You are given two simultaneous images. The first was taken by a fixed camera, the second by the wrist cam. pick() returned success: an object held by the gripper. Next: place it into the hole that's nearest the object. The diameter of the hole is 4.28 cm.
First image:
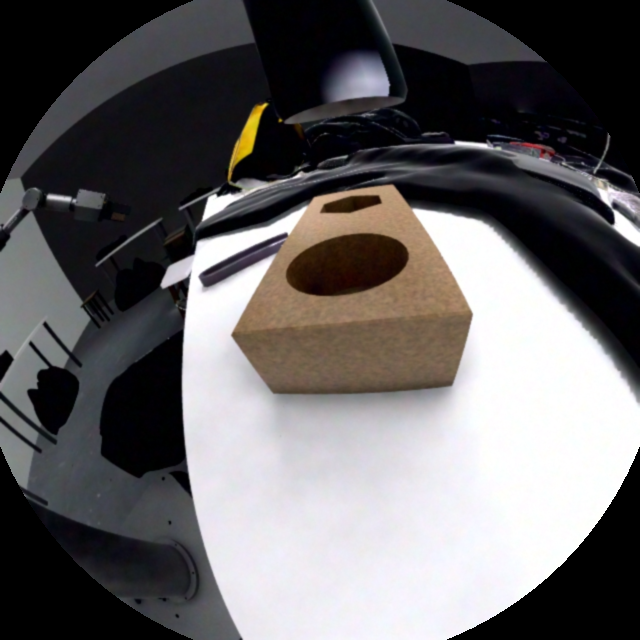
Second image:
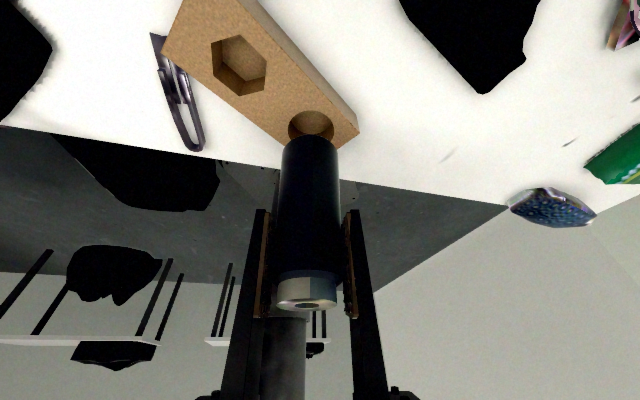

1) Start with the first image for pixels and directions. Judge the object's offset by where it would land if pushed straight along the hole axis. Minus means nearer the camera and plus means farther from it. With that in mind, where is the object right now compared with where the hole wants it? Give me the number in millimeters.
+9 mm
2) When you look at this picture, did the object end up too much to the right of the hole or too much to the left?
right
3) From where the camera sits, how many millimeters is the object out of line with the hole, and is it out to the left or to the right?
10 mm, to the right
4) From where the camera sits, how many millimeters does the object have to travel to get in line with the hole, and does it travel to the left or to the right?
10 mm, to the left
